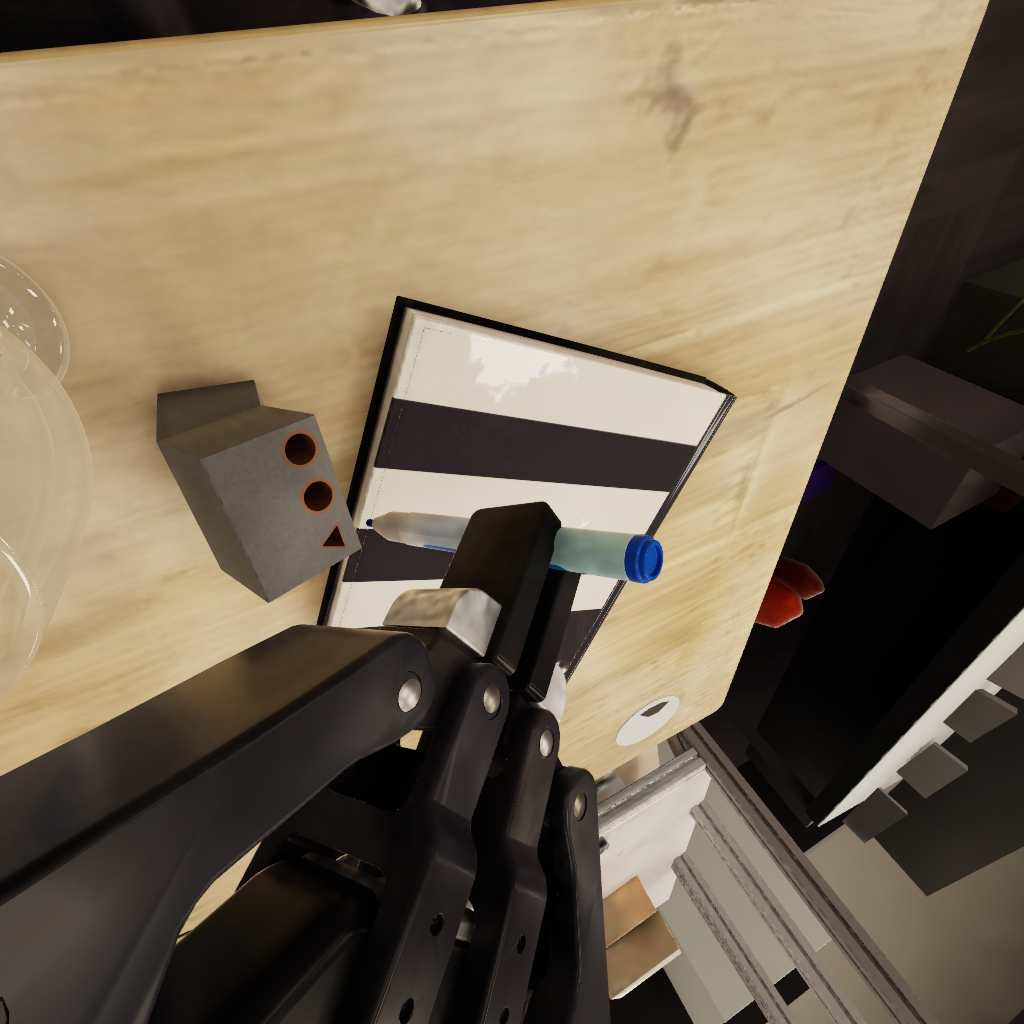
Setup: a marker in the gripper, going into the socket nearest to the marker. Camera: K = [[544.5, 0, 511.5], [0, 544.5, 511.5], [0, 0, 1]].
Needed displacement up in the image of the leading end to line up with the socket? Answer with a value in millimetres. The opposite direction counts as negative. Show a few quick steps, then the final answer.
Leading end at [367, 522], socket at [318, 496]
Gap along the axis ≈ 31.6 mm
Pushed straight in, it lands at [317, 503]
Its miss has a component of 6.8 px down in the image
Scale that way ≈ 2.87 px/mm
Offset = 6.8 / 2.87 = 2.4 mm
Answer: +2.4

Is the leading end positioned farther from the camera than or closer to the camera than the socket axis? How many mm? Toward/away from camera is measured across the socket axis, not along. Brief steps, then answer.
Leading end at [367, 522], socket at [318, 496]
Gap along the axis ≈ 31.6 mm
Pushed straight in, it lands at [317, 503]
Its miss has a component of 2.0 px farther from the camera
Scale that way ≈ 2.61 px/mm
Offset = 2.0 / 2.61 = 0.8 mm
Answer: farther, 0.8 mm

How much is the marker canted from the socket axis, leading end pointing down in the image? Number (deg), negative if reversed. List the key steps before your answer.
Leading end at [367, 522]
50 mm back along its center line: [480, 537]
If it were straight, that would be at [477, 564]
The difference has a component of 26.6 px up in the image
At about 3.98 px/mm, that's 26.6 / 3.98 = 6.7 mm
Its tail end leans asin(6.7 / 50) = 8° that way, so its leading end points down in the image
Answer: +8
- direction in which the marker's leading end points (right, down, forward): [-0.75, -0.06, 0.66]
